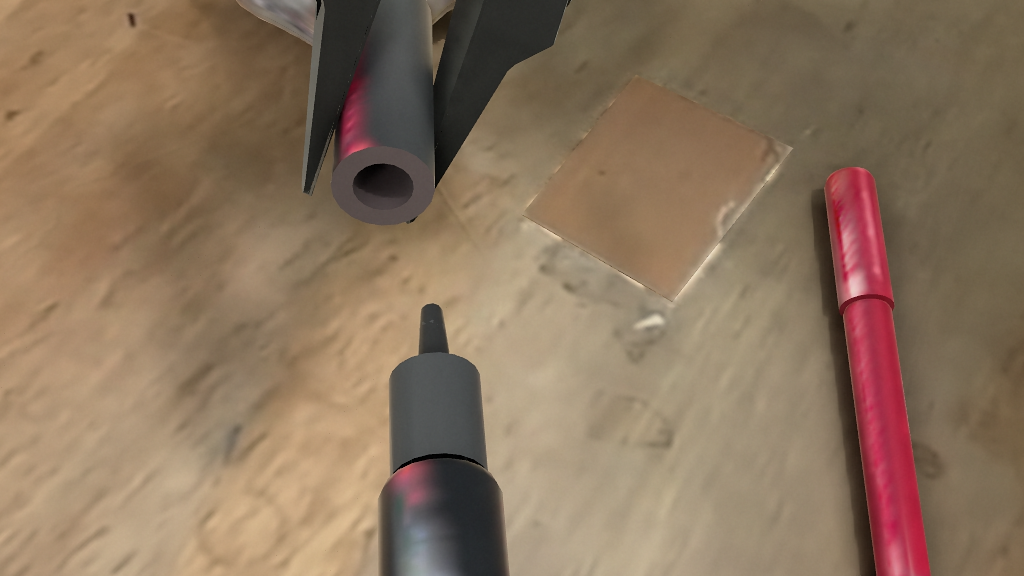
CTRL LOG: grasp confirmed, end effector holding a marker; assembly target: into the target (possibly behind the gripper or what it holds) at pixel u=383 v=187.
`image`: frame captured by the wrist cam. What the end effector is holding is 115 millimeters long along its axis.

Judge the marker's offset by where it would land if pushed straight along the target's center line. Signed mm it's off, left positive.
-7.0 mm
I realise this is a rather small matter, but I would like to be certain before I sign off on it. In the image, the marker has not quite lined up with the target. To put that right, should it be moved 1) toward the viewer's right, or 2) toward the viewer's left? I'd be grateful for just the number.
2
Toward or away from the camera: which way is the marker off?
Away from the camera
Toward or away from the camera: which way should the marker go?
Toward the camera
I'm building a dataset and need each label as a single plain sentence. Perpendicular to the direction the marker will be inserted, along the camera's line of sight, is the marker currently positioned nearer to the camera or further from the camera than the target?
It is positioned further from the camera.
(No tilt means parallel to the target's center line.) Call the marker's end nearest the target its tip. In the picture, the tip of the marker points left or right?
left
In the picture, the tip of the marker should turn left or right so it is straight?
right
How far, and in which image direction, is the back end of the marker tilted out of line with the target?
2° to the right
